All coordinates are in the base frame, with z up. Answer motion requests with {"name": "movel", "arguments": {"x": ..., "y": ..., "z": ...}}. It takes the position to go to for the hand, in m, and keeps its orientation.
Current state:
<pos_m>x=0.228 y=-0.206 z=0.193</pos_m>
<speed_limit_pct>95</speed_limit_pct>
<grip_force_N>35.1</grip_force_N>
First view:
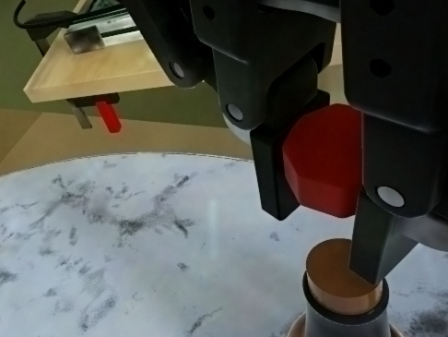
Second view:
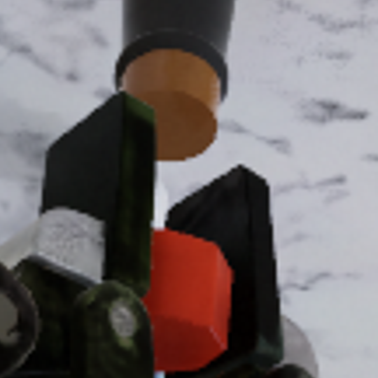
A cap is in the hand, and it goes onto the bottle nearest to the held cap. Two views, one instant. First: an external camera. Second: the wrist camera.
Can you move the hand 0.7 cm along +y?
{"name": "movel", "arguments": {"x": 0.228, "y": -0.199, "z": 0.193}}

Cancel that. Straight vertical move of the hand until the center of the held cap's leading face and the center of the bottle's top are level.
{"name": "movel", "arguments": {"x": 0.228, "y": -0.206, "z": 0.156}}
